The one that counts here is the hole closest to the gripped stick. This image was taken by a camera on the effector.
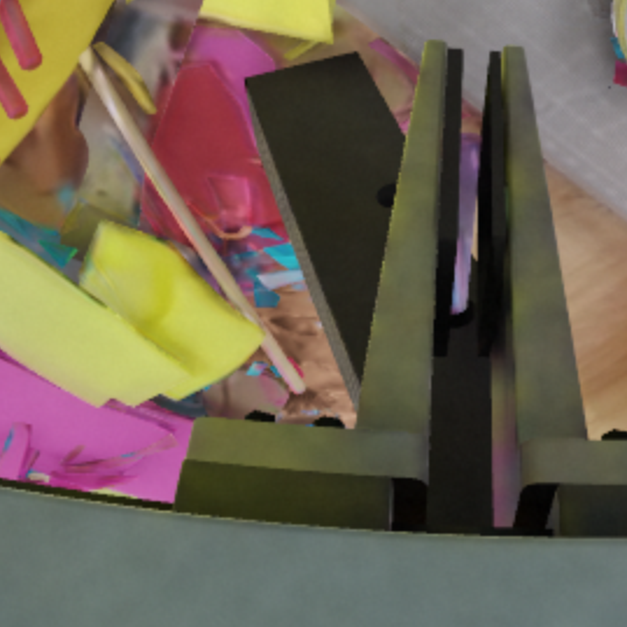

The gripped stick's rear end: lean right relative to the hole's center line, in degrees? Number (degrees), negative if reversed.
5
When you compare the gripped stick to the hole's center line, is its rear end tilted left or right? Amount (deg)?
Right, 5 deg
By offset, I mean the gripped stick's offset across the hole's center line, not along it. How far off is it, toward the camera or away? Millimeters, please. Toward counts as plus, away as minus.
+1.5 mm
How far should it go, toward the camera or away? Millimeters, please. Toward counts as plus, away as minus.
-1.5 mm
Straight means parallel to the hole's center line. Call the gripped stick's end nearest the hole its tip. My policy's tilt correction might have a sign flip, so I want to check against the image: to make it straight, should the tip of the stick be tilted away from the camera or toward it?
The tip should be tilted away from the camera.
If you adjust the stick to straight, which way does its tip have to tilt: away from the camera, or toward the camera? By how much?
Away from the camera, 14 degrees
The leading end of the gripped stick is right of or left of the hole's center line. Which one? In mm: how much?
Left, 0.5 mm
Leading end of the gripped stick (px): [453, 306]
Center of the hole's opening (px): [455, 311]
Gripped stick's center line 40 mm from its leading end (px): [467, 139]
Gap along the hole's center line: 3.4 mm
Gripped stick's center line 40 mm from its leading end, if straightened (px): [448, 165]
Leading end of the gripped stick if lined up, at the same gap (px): [455, 301]
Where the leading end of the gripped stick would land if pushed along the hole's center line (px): [453, 317]
